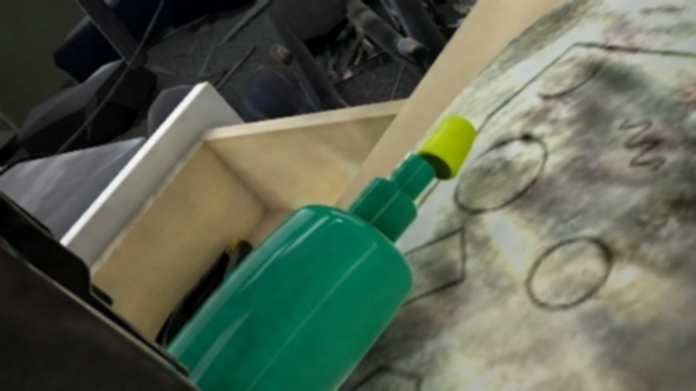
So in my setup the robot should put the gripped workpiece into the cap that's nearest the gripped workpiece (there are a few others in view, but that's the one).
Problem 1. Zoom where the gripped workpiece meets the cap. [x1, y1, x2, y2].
[330, 100, 470, 240]
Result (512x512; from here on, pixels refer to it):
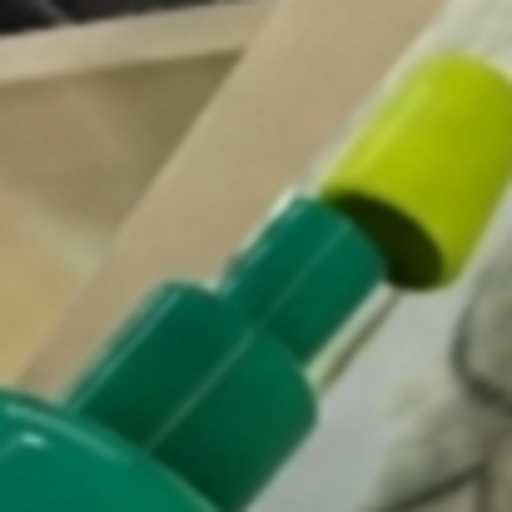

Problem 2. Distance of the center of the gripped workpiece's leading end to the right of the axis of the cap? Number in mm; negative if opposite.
-2.8

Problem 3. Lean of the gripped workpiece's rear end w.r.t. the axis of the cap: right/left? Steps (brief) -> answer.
Leading end at [338, 239]
10 mm back along its center line: [249, 341]
If it were straight, that would be at [270, 344]
The difference has a component of 18.8 px left
At about 14.41 px/mm, that's 18.8 / 14.41 = 1.3 mm
Its rear end leans asin(1.3 / 10) = 7° that way, so its leading end points right
So: Left

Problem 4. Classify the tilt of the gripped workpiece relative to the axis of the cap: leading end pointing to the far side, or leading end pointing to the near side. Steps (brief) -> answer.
If it were straight, the gripped workpiece would be seen about 60° from end-on
It's seen about 70° from end-on
Its rear end leans 70 - 60 = 10° to the far side, so its leading end points to the near side
So: Near side
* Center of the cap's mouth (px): [383, 242]
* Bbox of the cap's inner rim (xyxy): [323, 195, 444, 288]
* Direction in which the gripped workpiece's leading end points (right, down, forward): [0.64, -0.72, 0.27]
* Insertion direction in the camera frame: [0.51, -0.74, 0.44]
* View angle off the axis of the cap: 59°
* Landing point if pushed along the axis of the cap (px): [352, 217]
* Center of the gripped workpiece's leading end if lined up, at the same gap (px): [368, 264]
